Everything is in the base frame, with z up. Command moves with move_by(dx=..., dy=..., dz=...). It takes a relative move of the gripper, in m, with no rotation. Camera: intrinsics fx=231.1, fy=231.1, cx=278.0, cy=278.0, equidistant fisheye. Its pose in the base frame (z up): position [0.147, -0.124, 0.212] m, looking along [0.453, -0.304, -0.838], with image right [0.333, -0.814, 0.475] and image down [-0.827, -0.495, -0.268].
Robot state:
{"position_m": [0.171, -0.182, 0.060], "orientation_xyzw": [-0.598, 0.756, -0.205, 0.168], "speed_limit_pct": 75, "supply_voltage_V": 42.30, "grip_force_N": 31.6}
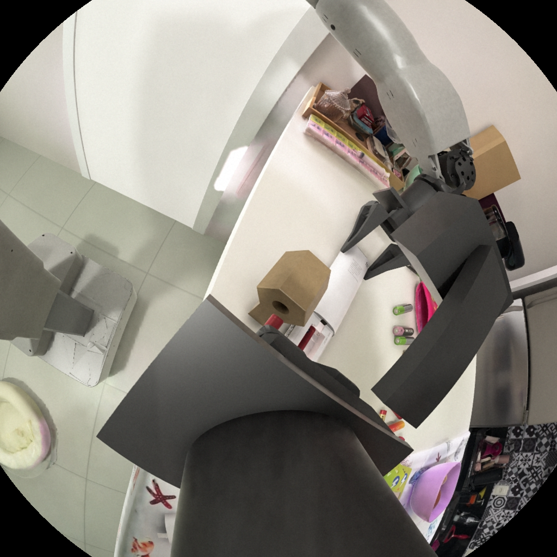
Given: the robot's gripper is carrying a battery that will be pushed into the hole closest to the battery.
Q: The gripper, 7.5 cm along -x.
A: move_by(dx=-0.075, dy=0.000, dz=0.000)
